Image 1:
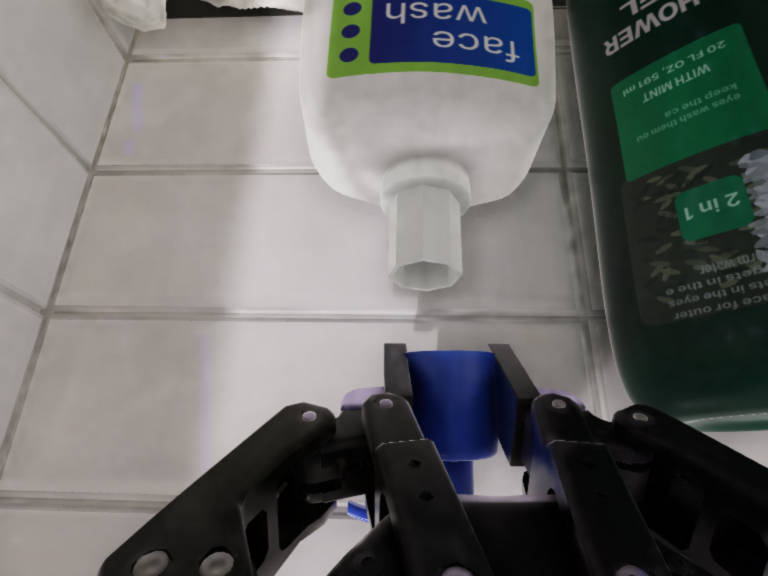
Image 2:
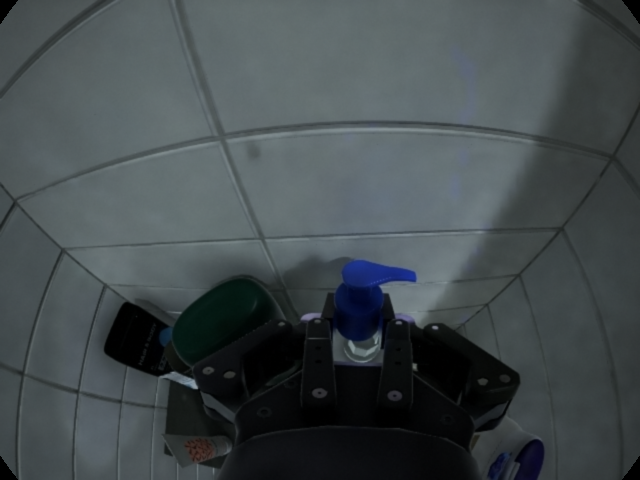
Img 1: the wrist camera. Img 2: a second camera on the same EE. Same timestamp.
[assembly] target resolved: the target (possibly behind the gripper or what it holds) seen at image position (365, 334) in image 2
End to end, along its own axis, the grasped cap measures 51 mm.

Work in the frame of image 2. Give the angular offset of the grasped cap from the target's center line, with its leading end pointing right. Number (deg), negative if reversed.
5
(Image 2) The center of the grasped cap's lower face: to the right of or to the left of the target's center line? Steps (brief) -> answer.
Leading end at [357, 322], target at [365, 334]
Gap along the axis ≈ 26.4 mm
Pushed straight on, it lands at [355, 332]
Its miss has a component of 9.9 px left
Scale that way ≈ 1.29 px/mm
Offset = 9.9 / 1.29 = 7.7 mm
Answer: Left
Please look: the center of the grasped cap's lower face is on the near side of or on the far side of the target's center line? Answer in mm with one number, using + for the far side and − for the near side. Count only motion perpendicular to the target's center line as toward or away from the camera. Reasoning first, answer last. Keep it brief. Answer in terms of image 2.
Image 2: leading end at [357, 322], target at [365, 334]
Image 1: leading end at [447, 353], target at [424, 276]
Let g be the gap along the axis, d the offset away from image 2's camera, and s the offset to the right in image 2
s ≈ -7.7 mm
In image 2 it looks 6.8 mm out along the axis: 0.27 g + 0.96 d + 0.07 s = 6.8
In image 1 it looks 24.9 mm out along the axis: 0.9 g + 0.41 d - 0.13 s = 24.9
Solving: g = 26.5 mm, d = 0.2 mm
Answer: 0.2
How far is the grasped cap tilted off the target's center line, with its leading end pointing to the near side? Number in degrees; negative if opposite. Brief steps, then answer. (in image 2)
Leading end at [357, 322]
50 mm back along its center line: [359, 273]
If it were straight, that would be at [362, 292]
The difference has a component of 18.6 px to the far side
At about 1.71 px/mm, that's 18.6 / 1.71 = 10.9 mm
Its tail end leans asin(10.9 / 50) = 13° that way, so its leading end points to the near side
Answer: 13
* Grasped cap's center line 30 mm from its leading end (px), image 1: [449, 451]
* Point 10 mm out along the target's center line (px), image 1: [425, 303]
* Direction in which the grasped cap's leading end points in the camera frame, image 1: [0.00, -0.98, 0.19]
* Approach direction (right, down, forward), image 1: [0.03, -0.91, 0.41]
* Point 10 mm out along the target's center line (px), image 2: [366, 331]
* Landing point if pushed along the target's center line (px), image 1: [446, 279]
